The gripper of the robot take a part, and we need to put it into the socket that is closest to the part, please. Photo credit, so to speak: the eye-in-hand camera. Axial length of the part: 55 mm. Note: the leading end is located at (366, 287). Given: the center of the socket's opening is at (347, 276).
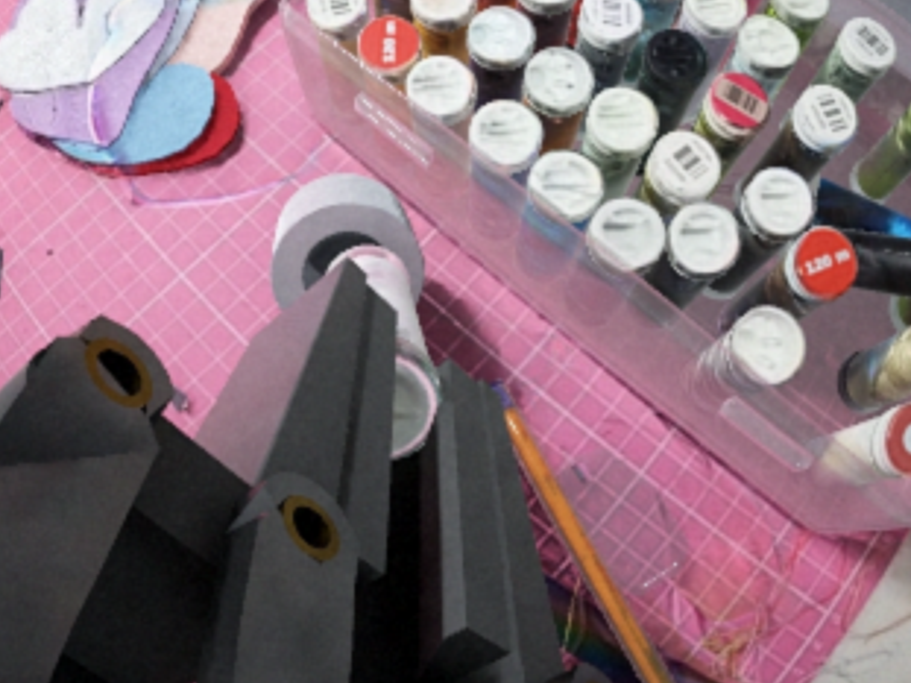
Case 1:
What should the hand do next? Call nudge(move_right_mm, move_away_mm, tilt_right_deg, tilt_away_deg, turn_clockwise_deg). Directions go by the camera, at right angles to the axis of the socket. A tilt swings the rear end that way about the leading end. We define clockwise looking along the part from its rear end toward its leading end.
nudge(-3.9, 0.0, 0, 4, 0)

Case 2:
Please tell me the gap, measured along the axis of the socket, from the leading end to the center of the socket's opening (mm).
8.3 mm

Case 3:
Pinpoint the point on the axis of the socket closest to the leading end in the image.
(349, 289)

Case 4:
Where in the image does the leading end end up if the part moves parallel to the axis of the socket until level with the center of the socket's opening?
(364, 273)
